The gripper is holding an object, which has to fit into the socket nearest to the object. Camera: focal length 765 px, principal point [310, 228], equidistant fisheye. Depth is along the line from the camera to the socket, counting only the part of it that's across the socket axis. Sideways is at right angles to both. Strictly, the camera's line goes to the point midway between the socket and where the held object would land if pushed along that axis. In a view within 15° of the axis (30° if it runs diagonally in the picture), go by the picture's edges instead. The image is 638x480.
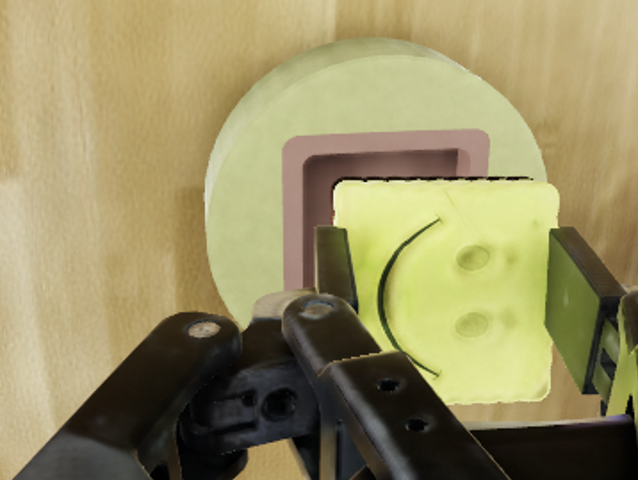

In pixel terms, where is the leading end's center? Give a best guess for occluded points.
[433, 281]

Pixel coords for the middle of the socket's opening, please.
[385, 231]

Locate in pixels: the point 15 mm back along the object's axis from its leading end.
[444, 293]

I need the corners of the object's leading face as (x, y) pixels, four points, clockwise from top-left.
[329, 176], [535, 175], [528, 377], [330, 383]

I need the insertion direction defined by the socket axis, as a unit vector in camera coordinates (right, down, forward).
[-0.14, -0.41, 0.90]

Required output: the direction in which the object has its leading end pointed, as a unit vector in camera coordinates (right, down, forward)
[0.00, -0.12, 0.99]

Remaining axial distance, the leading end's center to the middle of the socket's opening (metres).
0.0590 m

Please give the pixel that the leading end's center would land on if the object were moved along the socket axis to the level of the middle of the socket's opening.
[380, 193]

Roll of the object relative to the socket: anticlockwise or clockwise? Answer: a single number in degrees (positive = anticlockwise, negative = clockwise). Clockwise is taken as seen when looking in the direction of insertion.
-1

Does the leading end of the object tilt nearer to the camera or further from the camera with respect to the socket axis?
further

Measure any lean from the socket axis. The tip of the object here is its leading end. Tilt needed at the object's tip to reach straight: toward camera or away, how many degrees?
Toward, 19°

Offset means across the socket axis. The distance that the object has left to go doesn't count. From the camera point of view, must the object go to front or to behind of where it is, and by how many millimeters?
To behind, 12.8 mm

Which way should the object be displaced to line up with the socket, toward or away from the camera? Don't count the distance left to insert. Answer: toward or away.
away
